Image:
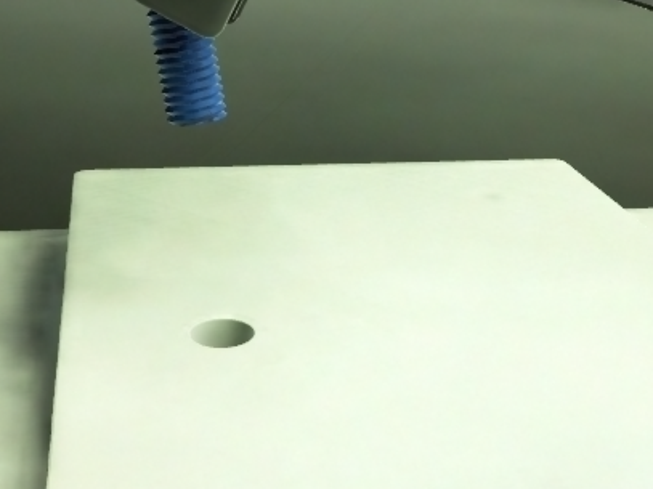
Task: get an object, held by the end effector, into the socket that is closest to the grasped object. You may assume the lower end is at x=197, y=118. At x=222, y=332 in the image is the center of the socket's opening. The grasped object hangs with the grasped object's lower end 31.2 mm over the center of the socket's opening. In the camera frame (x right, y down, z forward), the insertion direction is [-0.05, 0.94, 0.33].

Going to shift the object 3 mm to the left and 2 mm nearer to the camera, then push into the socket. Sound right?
No. That move goes the wrong way. Tilt the object's rear end 10 degrees to the right and 4 degrees nearer to the camera, pivoting on its lower end. Shift the object 3 mm to the right and 2 mm nearer to the camera. Then push it straight in.
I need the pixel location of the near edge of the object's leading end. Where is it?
x=196, y=125
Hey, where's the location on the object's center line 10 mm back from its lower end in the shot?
x=184, y=45
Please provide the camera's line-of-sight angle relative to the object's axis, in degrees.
79 degrees
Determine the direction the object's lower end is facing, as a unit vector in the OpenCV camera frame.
[0.13, 0.95, 0.29]
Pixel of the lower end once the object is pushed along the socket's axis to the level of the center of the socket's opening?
x=198, y=327
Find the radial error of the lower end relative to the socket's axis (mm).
4 mm
